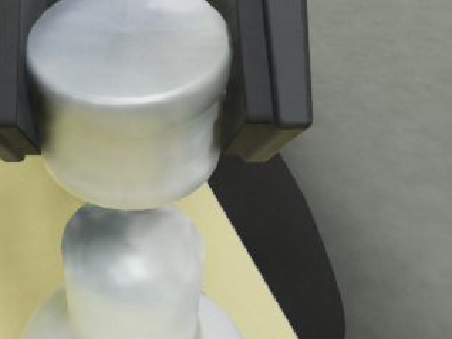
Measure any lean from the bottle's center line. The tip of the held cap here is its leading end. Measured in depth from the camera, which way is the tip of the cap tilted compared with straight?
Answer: Away from the camera
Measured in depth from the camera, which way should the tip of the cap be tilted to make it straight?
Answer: Toward the camera
